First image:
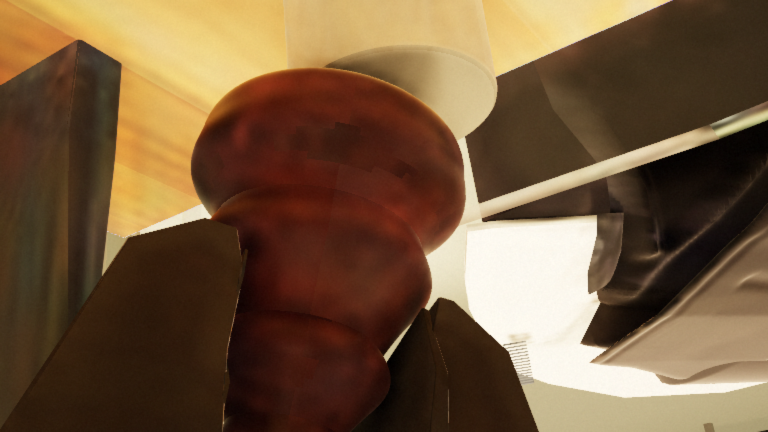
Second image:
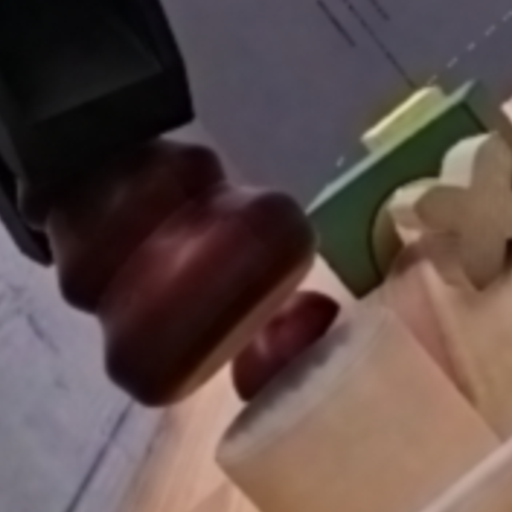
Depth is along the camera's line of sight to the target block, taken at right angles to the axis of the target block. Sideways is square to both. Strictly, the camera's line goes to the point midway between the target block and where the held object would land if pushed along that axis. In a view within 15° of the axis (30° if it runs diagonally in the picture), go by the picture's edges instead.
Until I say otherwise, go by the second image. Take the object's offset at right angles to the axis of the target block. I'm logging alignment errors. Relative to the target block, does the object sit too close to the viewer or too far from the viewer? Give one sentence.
It sits too far from the viewer.
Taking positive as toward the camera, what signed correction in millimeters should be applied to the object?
+10.2 mm
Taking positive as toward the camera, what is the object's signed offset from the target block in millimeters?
-10.2 mm
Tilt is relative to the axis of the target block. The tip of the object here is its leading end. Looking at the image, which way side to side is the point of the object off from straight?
Right
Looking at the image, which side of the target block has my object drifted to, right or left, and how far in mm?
Left, 1.1 mm
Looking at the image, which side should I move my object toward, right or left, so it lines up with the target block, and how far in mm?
Right, 1.1 mm
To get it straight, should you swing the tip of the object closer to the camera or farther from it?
farther
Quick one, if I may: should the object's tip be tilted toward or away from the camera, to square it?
Away
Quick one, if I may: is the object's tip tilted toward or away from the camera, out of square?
Toward
